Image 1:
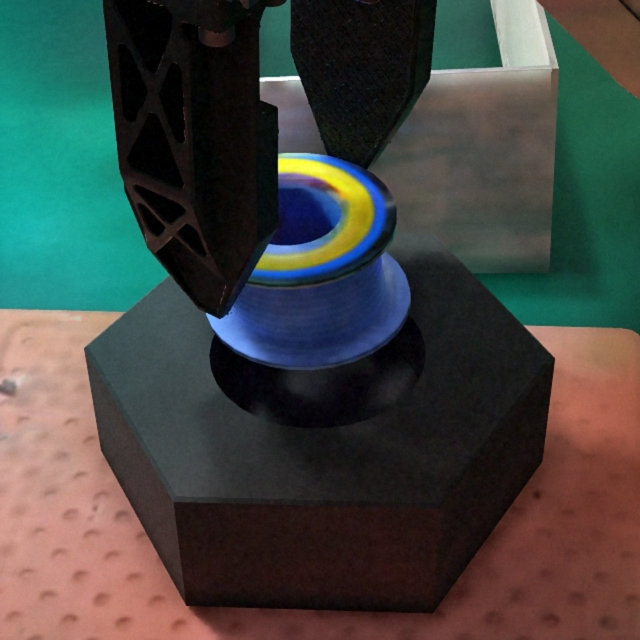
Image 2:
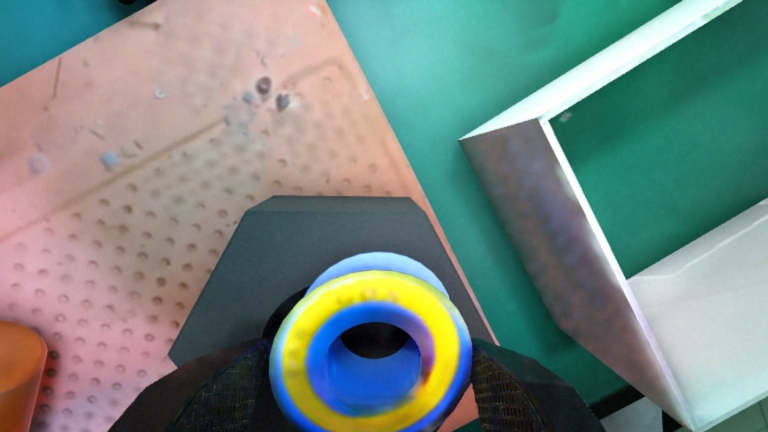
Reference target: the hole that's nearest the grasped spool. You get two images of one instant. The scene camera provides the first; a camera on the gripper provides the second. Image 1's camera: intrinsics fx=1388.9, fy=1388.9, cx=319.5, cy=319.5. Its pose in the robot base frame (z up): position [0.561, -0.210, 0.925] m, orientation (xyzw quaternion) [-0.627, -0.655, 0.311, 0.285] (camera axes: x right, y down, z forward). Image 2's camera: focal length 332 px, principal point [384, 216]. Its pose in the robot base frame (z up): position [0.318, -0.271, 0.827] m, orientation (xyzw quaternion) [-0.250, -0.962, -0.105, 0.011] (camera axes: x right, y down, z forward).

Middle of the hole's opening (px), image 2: [338, 351]
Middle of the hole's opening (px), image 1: [317, 350]

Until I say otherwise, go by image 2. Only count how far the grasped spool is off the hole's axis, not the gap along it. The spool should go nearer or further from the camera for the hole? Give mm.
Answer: Further, 9.3 mm.

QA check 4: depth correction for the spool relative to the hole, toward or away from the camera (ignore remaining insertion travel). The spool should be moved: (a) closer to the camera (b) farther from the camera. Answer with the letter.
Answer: b
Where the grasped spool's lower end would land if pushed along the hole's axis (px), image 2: [375, 321]

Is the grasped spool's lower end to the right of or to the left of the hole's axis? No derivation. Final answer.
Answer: Right
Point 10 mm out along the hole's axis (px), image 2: [335, 375]

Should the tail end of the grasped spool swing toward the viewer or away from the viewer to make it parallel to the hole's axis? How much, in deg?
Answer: Away, 1.1 degrees
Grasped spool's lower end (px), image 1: [307, 300]
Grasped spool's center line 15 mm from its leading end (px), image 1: [304, 242]
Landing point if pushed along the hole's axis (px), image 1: [308, 306]
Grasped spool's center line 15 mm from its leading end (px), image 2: [378, 356]
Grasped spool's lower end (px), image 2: [375, 324]

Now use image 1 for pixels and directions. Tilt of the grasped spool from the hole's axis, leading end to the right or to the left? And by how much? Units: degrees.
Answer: Right, 1.1 degrees
